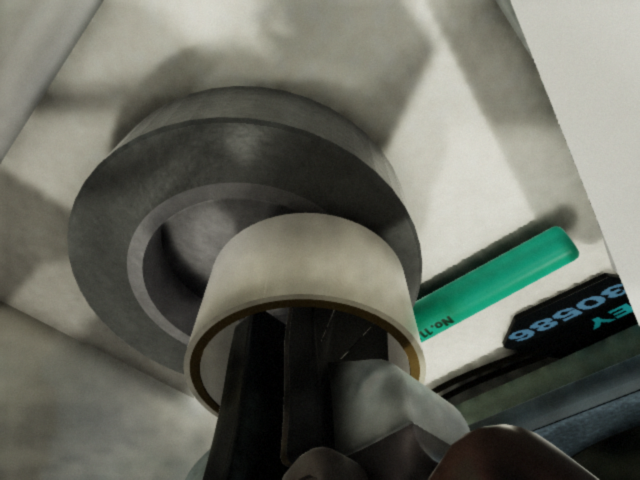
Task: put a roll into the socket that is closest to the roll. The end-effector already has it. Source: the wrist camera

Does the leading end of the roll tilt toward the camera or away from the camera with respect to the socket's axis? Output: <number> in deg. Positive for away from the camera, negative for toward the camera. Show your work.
If it were straight, the roll would be seen about 44° from end-on
It's seen about 44° from end-on
Its tail end leans 44 - 44 = 0°
Final answer: 0
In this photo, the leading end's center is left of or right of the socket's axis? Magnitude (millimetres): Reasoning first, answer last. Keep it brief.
Leading end at (308, 293), socket at (249, 287)
Gap along the axis ≈ 2.1 mm
Pushed straight in, it lands at (308, 287)
Its miss has a component of 59.1 px right
Scale that way ≈ 4.26 px/mm
Offset = 59.1 / 4.26 = 13.9 mm
Final answer: 13.9 mm right
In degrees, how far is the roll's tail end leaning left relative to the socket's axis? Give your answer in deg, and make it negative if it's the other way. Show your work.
Leading end at (308, 293)
10 mm back along its center line: (307, 327)
If it were straight, that would be at (307, 326)
The difference has a component of 0.1 px left
At about 4.7 px/mm, that's 0.1 / 4.7 = 0.0 mm
Its tail end leans asin(0.0 / 10) = 0° that way
Final answer: 0
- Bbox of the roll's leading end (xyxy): [210, 213, 405, 354]
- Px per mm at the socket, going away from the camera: 3.1
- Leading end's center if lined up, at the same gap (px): (247, 293)
